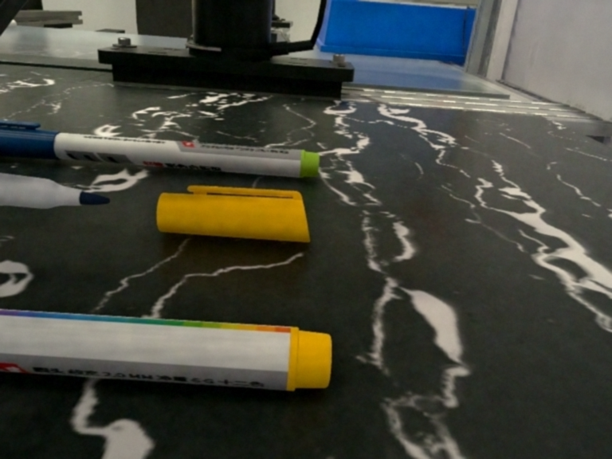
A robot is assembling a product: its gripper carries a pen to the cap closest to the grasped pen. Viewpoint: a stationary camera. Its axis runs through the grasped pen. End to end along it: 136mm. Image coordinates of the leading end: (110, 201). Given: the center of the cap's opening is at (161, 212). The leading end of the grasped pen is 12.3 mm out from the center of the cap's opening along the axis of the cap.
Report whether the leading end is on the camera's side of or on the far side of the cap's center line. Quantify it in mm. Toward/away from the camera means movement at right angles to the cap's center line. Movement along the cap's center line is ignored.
5.9 mm to the camera's side
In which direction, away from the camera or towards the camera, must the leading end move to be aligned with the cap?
away
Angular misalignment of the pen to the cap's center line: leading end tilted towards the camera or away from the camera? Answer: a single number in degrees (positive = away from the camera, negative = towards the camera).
1
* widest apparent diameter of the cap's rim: 33 px
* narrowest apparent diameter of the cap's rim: 9 px
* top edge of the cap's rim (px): (162, 195)
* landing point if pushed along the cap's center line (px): (156, 203)
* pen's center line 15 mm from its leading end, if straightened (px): (53, 197)
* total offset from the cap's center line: 6.3 mm
